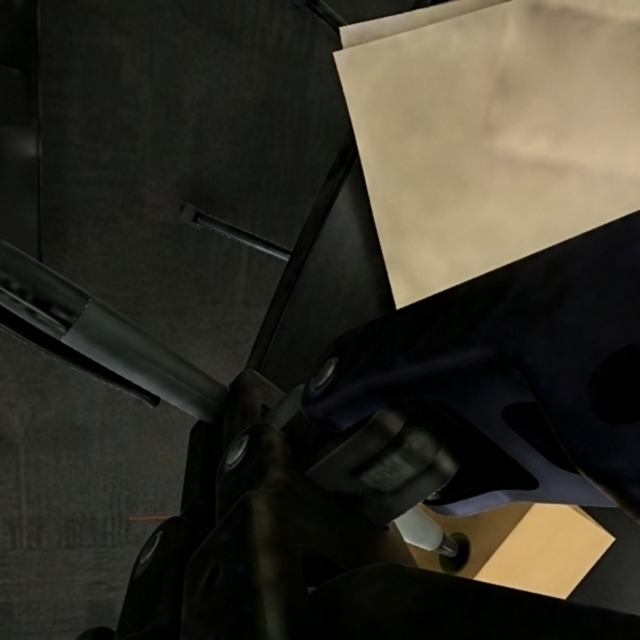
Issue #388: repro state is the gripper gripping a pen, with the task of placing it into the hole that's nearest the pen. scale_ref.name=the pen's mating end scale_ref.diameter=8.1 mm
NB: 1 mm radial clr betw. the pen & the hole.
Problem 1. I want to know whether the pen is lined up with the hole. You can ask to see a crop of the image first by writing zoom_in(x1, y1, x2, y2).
zoom_in(370, 450, 510, 590)
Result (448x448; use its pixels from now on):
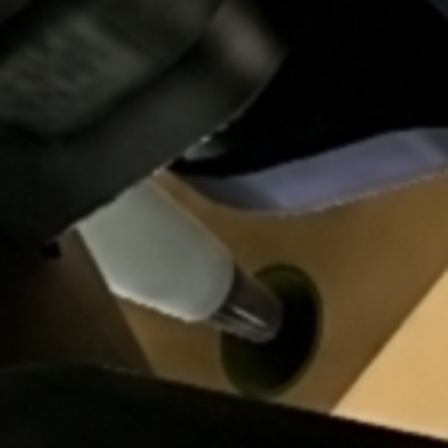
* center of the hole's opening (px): (270, 330)
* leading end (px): (266, 319)
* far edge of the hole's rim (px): (233, 309)
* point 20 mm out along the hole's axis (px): (105, 237)
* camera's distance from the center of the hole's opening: 17.0 cm
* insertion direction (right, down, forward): [0.76, 0.53, 0.36]
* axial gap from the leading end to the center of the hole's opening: 3 mm
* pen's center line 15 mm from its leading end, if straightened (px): (141, 249)
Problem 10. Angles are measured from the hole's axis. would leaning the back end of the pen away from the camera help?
yes
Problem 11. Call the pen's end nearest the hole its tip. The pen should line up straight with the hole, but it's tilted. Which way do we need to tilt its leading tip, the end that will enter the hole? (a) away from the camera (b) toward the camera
b
